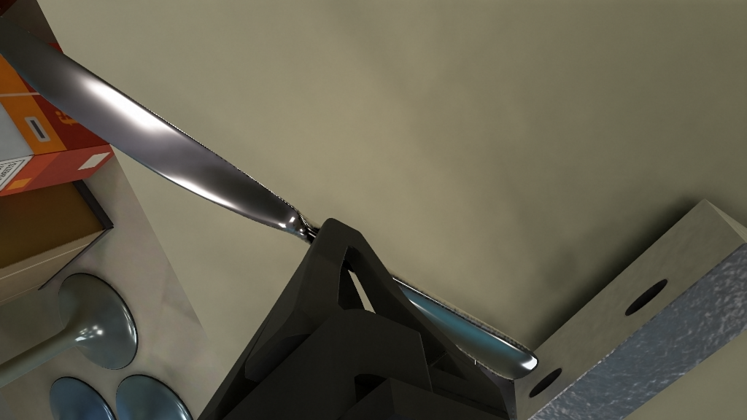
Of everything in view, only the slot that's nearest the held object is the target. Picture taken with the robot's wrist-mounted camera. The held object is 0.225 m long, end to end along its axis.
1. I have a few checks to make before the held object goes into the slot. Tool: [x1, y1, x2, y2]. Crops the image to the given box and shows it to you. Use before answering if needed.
[390, 240, 570, 420]
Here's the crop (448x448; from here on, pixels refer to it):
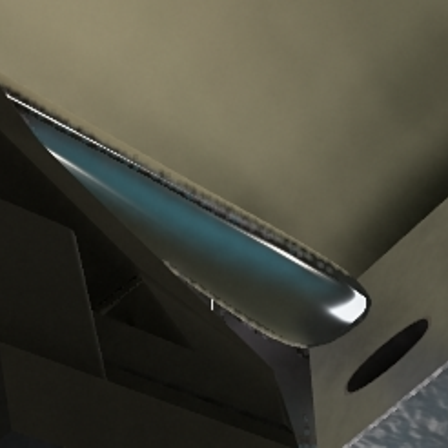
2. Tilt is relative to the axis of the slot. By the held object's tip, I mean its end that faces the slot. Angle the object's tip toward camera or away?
toward
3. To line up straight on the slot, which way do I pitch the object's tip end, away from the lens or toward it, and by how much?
Toward the lens, 12°
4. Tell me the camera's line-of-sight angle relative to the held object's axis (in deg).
50°
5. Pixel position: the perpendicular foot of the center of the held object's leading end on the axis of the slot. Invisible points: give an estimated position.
(360, 339)
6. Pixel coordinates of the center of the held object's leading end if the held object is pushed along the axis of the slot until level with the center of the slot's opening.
(371, 345)
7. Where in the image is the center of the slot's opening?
(386, 356)
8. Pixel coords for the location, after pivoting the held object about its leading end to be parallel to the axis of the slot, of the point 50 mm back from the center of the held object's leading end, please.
(99, 172)
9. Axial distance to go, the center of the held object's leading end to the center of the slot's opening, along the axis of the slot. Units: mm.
5 mm
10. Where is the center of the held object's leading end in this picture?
(346, 329)
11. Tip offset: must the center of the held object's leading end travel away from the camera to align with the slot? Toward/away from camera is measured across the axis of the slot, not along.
no
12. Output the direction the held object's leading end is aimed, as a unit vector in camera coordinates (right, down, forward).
[0.79, 0.54, 0.30]
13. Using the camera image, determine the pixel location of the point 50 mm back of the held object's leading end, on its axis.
(122, 186)
